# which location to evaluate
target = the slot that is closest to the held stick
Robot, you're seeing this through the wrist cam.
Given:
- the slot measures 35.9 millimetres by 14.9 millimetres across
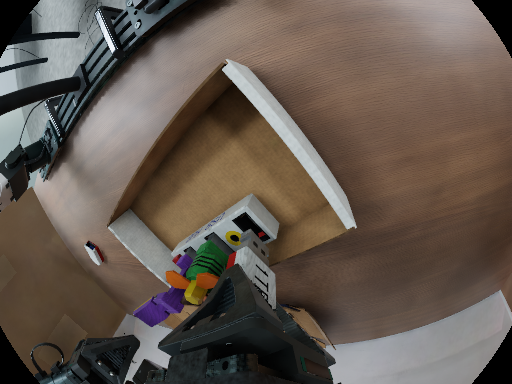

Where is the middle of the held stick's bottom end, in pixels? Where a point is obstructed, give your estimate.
(255, 240)

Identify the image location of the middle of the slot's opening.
(251, 229)

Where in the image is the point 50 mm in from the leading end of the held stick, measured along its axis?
(252, 274)

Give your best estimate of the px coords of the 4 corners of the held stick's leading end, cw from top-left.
(241, 233), (250, 227), (268, 247), (259, 252)

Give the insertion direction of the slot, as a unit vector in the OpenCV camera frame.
[0.22, -0.48, 0.85]

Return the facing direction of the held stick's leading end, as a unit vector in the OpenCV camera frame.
[0.05, -0.40, 0.92]

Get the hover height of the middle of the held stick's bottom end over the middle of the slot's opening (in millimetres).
9.9 mm

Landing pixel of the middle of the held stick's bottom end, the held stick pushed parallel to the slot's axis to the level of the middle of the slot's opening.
(257, 234)

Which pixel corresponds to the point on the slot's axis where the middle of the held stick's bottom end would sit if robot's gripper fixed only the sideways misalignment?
(249, 235)

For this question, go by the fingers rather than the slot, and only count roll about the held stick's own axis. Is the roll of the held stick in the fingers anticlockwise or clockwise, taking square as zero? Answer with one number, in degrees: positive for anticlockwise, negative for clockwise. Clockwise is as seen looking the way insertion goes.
0

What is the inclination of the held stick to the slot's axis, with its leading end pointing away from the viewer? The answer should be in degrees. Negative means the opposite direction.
8

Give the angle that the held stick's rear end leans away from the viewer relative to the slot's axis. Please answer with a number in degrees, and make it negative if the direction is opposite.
-8

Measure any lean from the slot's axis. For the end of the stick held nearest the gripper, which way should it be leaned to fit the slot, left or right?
left

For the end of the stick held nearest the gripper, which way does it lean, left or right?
right

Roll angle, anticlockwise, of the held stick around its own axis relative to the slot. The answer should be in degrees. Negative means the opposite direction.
-4
